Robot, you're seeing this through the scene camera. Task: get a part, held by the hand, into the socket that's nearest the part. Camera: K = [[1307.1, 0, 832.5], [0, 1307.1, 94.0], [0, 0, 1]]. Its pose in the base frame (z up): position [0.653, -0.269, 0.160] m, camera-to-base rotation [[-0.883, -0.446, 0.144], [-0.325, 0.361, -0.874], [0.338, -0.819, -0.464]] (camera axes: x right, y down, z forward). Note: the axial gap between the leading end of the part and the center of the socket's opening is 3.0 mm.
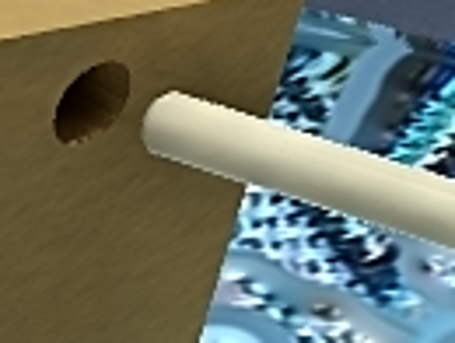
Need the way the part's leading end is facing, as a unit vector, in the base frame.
[0.96, 0.27, -0.02]

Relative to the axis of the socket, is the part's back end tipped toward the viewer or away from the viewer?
away

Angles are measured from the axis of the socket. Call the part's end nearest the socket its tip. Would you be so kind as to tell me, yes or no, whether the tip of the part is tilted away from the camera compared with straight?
No

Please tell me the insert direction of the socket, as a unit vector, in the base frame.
[1.00, 0.00, 0.00]

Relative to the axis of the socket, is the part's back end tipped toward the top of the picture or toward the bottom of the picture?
up

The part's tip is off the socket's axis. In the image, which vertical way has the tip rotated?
Down

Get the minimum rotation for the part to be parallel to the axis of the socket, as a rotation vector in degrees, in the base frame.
[0, -1, -15]

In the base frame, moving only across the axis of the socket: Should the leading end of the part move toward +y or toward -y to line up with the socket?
+y

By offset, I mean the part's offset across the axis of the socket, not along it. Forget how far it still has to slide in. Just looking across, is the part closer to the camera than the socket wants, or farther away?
farther away

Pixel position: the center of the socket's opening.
(93, 103)

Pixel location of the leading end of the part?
(153, 118)

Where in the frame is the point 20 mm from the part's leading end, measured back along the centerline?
(364, 186)

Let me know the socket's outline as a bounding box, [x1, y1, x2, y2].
[54, 60, 130, 145]

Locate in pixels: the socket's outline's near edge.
(66, 88)

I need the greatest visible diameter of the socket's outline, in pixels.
100 px

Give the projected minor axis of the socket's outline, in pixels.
58 px

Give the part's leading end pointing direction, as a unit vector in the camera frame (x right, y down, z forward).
[-0.94, -0.32, -0.08]

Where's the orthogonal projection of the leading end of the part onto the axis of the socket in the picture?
(120, 118)

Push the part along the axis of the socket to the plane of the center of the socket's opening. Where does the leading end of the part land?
(127, 104)

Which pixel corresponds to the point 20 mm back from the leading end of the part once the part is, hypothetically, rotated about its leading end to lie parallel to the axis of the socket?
(332, 218)
